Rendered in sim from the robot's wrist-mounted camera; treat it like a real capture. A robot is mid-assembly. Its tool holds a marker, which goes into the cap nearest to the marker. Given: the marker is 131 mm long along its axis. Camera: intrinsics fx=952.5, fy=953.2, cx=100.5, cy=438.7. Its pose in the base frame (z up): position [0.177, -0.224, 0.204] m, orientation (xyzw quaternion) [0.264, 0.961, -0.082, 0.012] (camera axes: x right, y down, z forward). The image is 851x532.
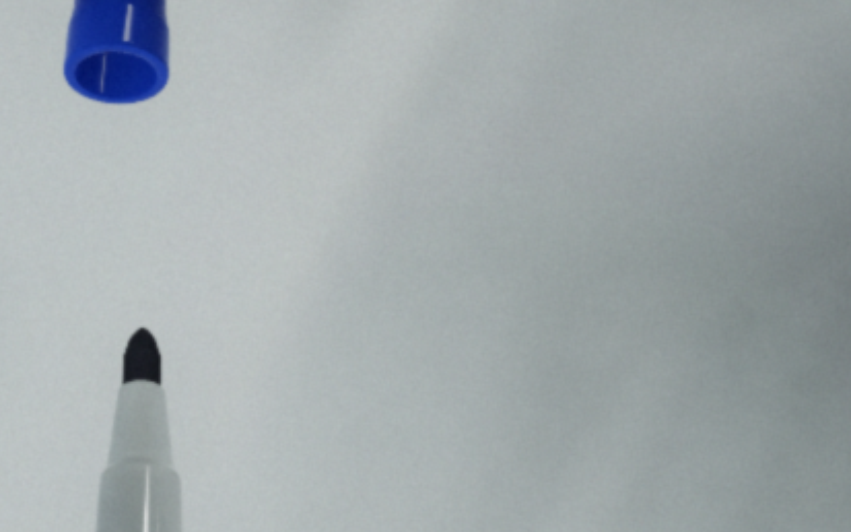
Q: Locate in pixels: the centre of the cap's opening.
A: [116, 76]
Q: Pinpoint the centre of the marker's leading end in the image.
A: [142, 329]
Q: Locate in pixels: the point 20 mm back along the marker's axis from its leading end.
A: [139, 480]
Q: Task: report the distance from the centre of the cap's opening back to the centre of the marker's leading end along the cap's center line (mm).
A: 35 mm
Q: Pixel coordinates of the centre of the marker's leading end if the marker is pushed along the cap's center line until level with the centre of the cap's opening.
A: [155, 67]
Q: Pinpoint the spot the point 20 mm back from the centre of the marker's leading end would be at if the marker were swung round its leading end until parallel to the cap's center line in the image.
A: [134, 493]
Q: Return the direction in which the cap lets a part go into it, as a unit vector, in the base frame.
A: [-0.55, -0.83, -0.04]
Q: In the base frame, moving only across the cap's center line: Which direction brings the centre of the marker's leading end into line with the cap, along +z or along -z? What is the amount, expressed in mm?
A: -z, 2 mm
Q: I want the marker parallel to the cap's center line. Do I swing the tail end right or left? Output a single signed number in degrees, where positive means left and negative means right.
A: 1
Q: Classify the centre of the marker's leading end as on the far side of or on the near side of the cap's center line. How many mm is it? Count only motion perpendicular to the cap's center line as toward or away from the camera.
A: Near side, 3 mm
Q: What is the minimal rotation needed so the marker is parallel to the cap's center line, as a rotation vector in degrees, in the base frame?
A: [-13, 9, -2]
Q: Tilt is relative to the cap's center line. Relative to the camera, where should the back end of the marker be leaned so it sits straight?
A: Away from the camera
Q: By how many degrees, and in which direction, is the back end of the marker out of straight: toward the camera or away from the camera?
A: 16°, toward the camera
